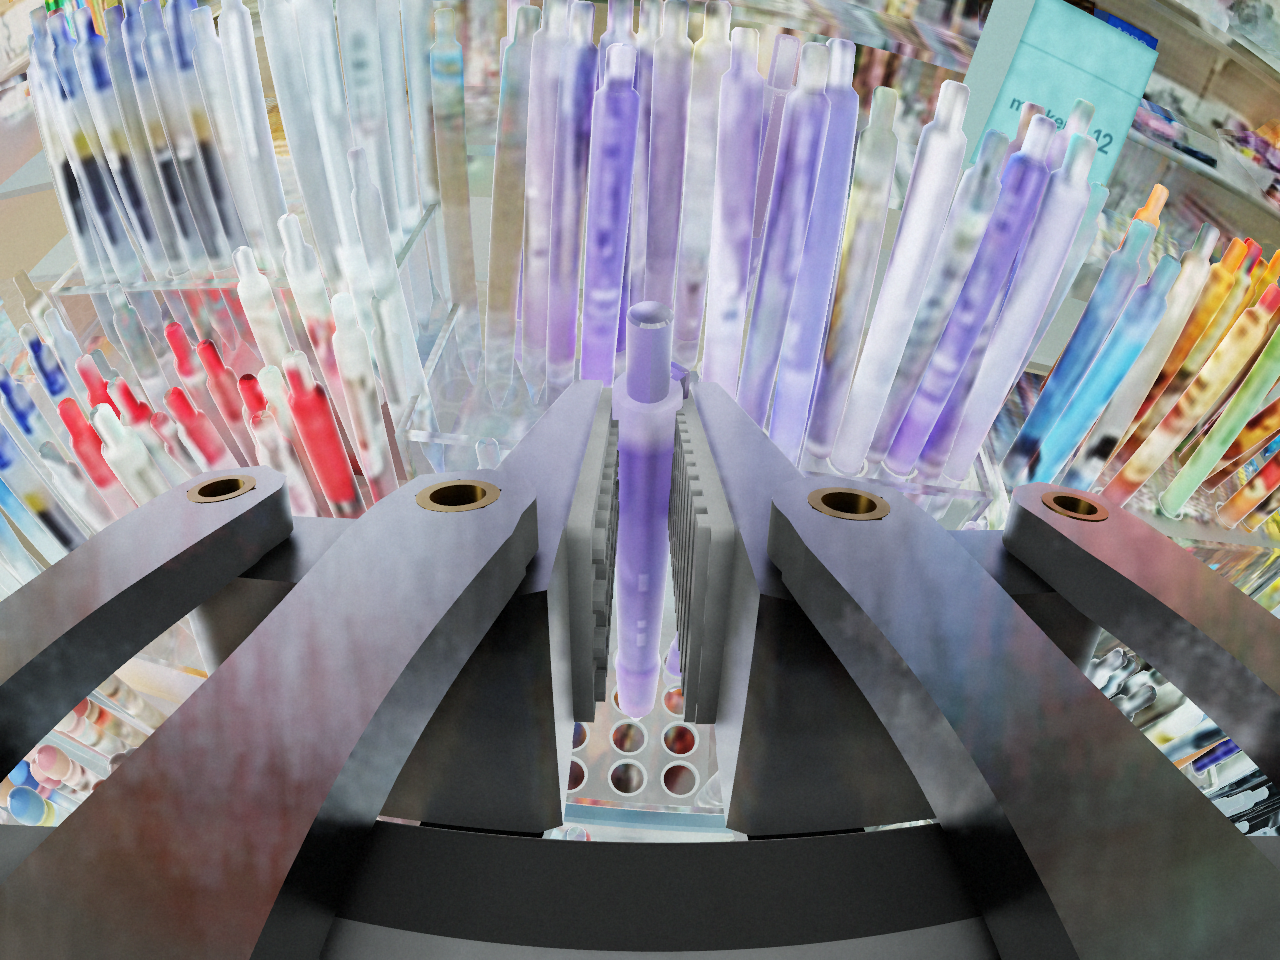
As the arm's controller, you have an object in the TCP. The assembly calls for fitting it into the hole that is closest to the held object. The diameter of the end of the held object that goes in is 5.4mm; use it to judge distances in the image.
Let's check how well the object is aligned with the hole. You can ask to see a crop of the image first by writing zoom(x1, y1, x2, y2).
zoom(570, 660, 710, 800)
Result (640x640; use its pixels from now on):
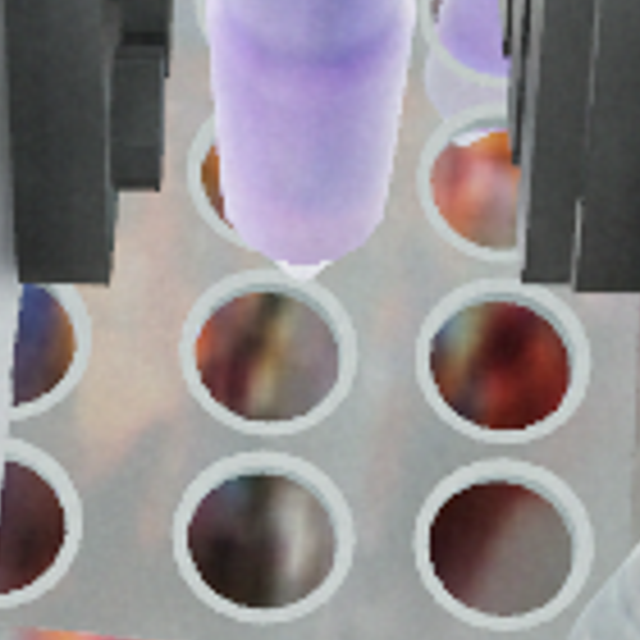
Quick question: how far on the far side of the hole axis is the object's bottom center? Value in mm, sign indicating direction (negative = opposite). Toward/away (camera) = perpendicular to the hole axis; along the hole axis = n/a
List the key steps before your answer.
Bottom at (301, 271), hole at (268, 351)
Gap along the axis ≈ 32.4 mm
Pushed straight in, it lands at (268, 390)
Its miss has a component of 38.3 px to the near side
Scale that way ≈ 12.2 px/mm
Offset = 38.3 / 12.2 = 3.1 mm
Final answer: -3.1
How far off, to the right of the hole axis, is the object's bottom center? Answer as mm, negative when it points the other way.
0.8
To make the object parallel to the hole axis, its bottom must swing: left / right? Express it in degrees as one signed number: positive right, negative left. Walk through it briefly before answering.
Bottom at (301, 271)
30 mm back along its center line: (307, 103)
If it were straight, that would be at (342, 124)
The difference has a component of 38.4 px left
At about 17.18 px/mm, that's 38.4 / 17.18 = 2.2 mm
Its back end leans asin(2.2 / 30) = 4° that way, so its bottom points right
Final answer: -4
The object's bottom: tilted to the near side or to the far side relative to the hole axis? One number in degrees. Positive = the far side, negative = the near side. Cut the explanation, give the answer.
-1
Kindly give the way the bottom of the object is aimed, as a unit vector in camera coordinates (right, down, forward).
[-0.02, 0.65, 0.76]
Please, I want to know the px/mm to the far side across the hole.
12.2
